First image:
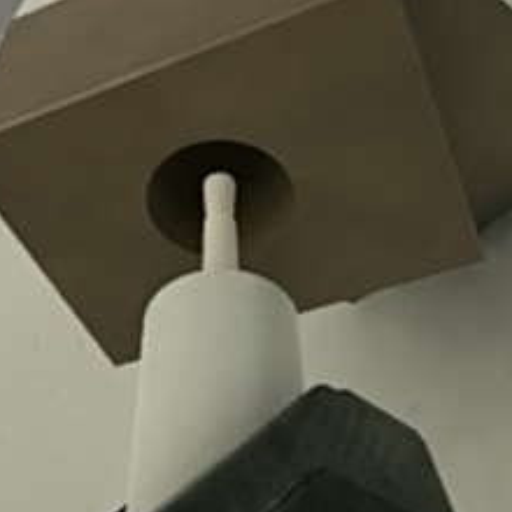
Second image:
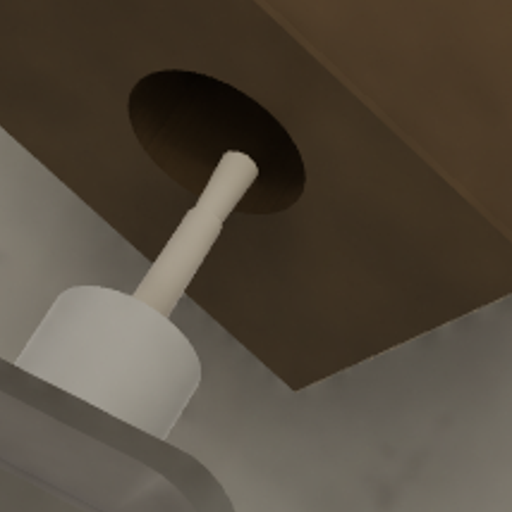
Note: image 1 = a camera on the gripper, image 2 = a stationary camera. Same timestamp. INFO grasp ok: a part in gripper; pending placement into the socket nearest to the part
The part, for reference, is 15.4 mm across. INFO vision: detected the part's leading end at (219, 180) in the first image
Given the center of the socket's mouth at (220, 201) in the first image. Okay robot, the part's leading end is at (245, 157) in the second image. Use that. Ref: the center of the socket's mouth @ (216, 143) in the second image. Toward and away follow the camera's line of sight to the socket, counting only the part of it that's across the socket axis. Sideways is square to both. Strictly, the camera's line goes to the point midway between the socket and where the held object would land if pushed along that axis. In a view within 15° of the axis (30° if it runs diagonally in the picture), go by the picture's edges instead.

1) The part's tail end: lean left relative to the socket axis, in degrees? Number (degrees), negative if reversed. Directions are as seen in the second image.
-1.0

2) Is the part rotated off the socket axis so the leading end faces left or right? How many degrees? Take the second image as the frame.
Left, 1.0°

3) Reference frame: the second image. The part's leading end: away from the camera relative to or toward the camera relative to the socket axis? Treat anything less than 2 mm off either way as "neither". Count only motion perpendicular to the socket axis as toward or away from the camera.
Toward

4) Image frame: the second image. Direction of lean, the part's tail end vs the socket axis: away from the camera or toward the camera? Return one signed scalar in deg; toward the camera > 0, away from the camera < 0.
-0.3
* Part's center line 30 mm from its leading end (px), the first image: (221, 366)
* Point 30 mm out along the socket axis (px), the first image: (217, 384)
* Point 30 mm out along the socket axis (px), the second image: (67, 362)
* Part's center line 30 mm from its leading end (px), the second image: (101, 383)
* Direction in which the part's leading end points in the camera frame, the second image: [0.40, -0.70, 0.59]
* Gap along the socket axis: 2.2 mm
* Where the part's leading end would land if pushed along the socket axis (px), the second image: (255, 142)
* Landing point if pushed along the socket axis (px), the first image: (219, 170)

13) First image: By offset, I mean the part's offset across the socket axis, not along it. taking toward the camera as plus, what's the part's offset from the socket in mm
+5.0 mm

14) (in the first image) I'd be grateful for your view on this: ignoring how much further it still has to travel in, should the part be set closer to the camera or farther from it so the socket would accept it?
farther
